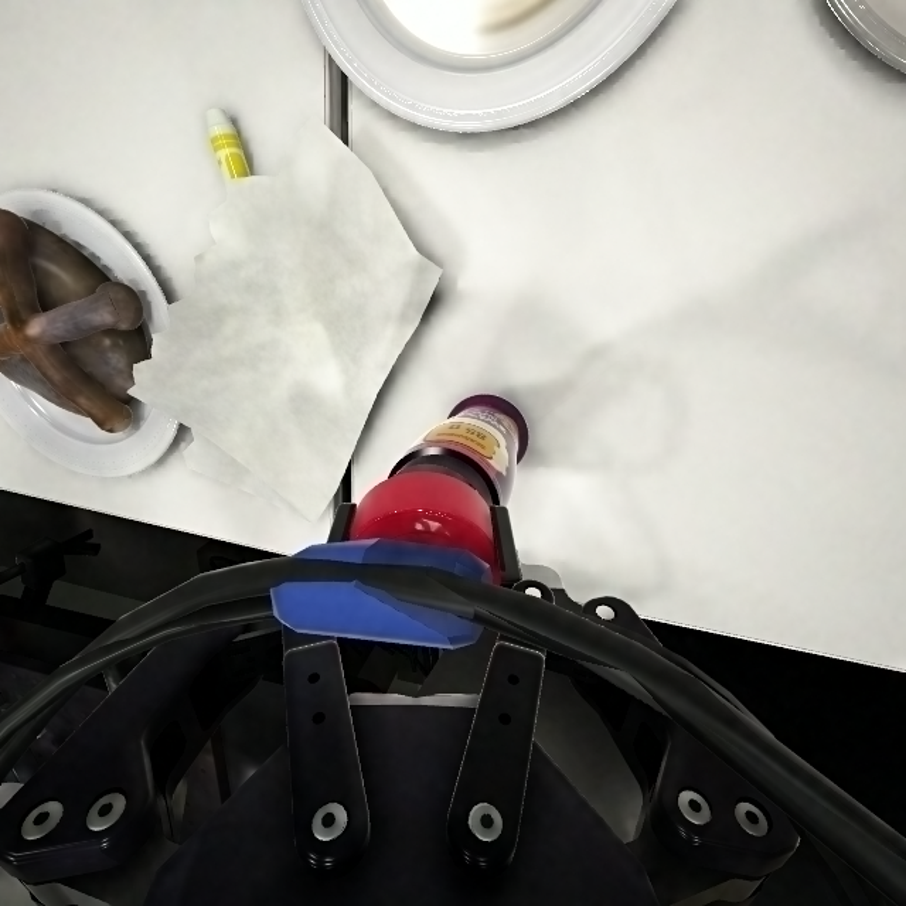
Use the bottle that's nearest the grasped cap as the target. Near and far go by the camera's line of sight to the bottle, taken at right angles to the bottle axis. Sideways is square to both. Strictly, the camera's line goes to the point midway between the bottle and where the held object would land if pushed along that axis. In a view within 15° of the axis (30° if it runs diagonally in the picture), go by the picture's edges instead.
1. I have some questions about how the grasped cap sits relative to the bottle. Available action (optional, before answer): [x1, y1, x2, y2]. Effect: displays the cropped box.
[340, 420, 540, 620]
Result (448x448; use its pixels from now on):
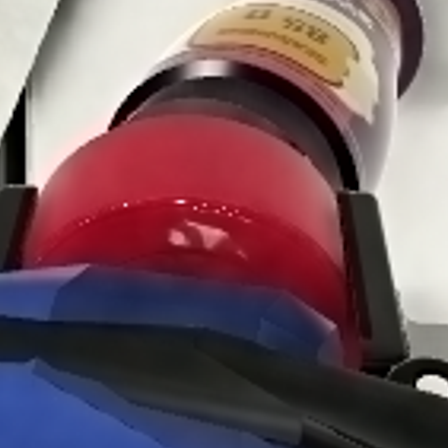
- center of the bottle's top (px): (207, 216)
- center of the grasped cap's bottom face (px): (188, 244)
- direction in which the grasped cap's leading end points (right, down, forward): [-0.01, -0.51, 0.86]
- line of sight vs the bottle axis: 32°
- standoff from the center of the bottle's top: 10 mm
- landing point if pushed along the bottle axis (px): (207, 216)
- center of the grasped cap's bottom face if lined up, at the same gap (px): (189, 244)
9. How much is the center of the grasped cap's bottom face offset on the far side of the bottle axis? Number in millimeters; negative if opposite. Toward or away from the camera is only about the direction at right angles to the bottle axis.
0
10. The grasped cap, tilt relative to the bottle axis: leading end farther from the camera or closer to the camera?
closer
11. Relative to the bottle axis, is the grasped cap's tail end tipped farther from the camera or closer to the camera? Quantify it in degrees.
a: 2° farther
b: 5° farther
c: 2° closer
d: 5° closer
a
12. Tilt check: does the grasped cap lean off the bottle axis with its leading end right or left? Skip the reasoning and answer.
left
